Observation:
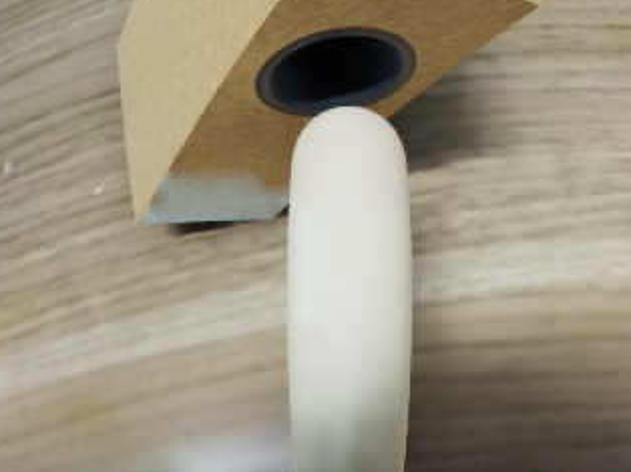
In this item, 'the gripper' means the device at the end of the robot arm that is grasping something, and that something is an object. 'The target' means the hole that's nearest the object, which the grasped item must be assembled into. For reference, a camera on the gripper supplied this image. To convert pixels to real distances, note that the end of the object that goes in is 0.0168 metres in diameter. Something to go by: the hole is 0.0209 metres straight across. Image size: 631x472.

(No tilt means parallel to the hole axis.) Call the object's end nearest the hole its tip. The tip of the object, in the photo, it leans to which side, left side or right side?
right
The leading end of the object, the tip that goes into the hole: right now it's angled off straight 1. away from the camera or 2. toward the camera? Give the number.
1
